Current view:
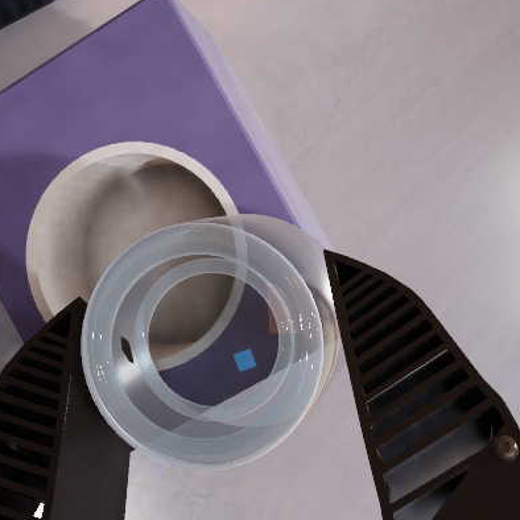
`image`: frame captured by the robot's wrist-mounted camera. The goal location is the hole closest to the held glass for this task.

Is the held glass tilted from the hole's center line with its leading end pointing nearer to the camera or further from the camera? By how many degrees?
further, 1 deg
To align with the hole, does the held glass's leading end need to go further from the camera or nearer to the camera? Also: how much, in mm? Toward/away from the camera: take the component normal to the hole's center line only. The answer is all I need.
further, 24 mm
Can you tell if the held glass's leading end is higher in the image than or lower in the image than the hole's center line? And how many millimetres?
lower, 22 mm
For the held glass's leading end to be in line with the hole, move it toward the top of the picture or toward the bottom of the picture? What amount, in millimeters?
up, 22 mm
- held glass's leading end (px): [246, 320]
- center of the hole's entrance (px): [134, 258]
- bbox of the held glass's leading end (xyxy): [143, 214, 353, 426]
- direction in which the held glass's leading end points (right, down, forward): [0.12, -0.02, 0.99]
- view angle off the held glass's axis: 13 deg
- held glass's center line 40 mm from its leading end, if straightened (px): [198, 349]
